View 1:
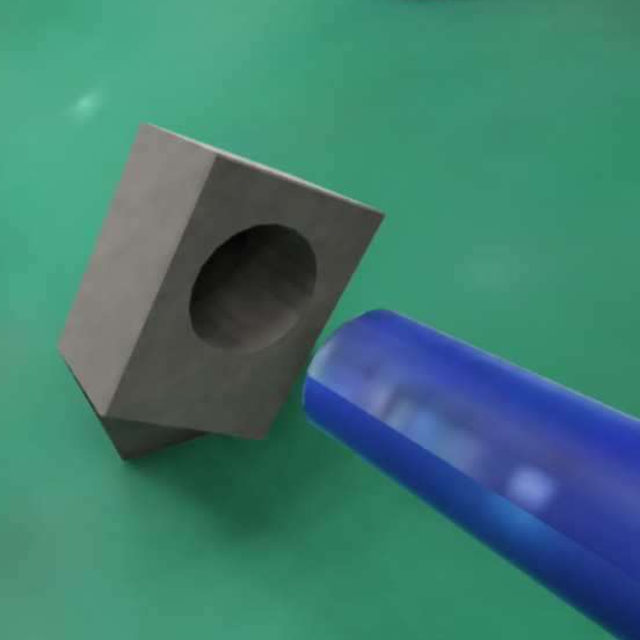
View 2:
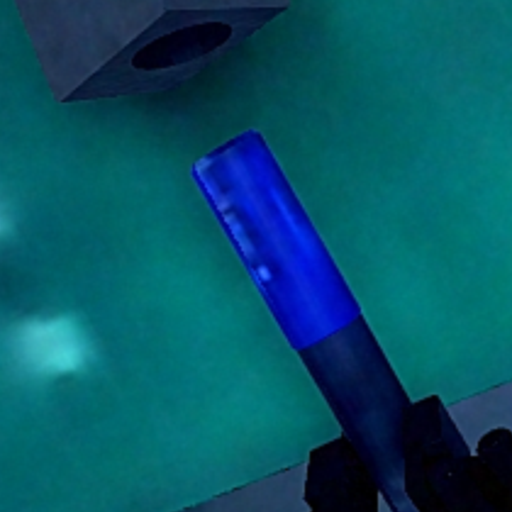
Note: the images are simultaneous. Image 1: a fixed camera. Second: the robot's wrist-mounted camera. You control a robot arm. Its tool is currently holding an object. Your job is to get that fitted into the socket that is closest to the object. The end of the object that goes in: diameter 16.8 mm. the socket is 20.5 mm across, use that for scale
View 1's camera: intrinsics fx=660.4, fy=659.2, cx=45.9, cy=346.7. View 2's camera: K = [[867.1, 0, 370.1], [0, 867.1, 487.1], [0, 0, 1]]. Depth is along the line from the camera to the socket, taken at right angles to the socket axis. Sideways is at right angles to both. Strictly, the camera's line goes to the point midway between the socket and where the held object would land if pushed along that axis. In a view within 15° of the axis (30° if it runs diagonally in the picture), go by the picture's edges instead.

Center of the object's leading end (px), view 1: x=346, y=366
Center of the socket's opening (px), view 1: x=254, y=292
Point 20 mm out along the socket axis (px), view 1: x=345, y=357
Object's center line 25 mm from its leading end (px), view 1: x=566, y=490
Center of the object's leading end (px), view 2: x=222, y=147
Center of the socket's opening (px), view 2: x=182, y=47
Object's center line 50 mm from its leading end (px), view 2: x=344, y=359
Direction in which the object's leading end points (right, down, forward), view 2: [-0.49, -0.81, -0.33]
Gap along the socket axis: 19 mm
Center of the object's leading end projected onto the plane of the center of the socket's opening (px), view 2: x=185, y=49
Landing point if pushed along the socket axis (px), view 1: x=259, y=302
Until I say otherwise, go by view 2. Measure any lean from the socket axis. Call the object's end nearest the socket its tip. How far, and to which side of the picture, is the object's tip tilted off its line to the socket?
10.3° to the left
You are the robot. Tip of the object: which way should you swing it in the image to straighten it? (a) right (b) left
a
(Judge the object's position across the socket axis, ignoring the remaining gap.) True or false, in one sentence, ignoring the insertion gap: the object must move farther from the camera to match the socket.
False, it must not move farther from the camera.
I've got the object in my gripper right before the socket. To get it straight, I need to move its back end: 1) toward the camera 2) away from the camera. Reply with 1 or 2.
1
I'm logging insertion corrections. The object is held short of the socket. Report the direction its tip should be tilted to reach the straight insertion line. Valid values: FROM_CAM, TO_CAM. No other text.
FROM_CAM
